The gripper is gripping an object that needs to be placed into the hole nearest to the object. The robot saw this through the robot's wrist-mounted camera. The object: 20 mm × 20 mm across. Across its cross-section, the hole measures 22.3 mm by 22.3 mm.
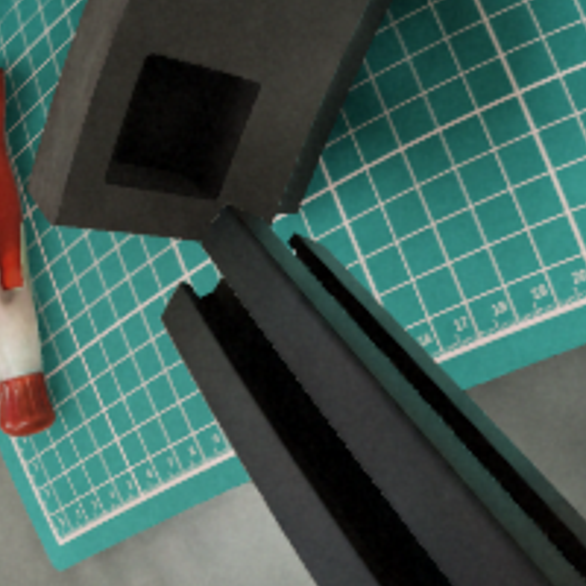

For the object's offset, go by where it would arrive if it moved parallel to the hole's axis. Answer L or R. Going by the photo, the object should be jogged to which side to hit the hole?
R
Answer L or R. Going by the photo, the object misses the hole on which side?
L
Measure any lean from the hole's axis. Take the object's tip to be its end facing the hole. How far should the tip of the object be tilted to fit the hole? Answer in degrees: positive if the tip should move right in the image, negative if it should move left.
-6°
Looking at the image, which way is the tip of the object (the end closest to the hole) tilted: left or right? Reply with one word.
right
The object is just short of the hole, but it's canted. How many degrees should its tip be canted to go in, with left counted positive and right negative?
+6°
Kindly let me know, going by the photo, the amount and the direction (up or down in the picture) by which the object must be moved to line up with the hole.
Up, 16.3 mm
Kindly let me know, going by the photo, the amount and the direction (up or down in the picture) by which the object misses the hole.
Down, 16.3 mm
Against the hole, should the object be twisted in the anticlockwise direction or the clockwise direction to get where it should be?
anticlockwise
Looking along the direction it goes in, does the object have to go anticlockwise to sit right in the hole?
Yes
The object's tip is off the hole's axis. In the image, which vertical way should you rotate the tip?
Down
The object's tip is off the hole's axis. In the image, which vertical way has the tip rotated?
Up
